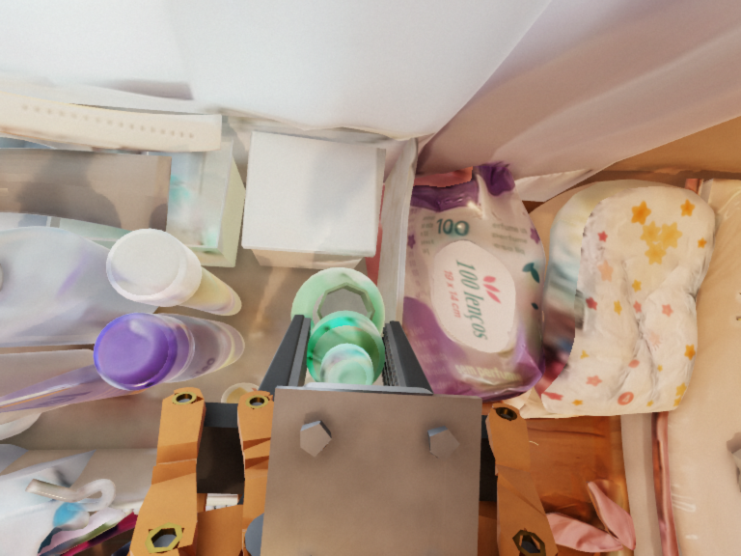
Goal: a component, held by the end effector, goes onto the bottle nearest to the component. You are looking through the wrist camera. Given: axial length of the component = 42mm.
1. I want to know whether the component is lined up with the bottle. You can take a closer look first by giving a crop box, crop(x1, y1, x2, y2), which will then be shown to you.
crop(210, 210, 450, 450)
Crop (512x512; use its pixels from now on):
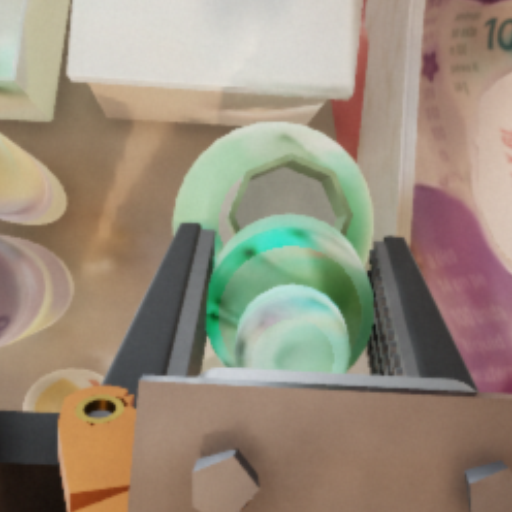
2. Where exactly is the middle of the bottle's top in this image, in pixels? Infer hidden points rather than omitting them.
(291, 215)
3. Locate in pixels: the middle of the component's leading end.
(288, 290)
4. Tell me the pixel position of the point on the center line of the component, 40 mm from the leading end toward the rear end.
(292, 354)
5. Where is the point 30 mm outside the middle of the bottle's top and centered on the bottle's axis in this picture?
(310, 205)
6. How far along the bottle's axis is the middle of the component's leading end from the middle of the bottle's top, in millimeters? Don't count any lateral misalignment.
Unclear when looking along the axis: about 3 to 23 mm. A look from the side would settle it.
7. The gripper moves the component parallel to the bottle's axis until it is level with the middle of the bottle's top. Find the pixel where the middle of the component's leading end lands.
(285, 290)
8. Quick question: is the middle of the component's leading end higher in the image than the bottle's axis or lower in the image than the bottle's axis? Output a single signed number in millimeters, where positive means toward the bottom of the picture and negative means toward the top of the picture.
+16.6
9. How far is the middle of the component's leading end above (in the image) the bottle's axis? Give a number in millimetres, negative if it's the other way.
-16.6
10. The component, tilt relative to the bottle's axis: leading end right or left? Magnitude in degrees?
right, 5°
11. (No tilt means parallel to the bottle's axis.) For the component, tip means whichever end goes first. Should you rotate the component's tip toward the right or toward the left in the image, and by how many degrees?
Toward the left, 5°
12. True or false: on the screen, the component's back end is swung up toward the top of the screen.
False
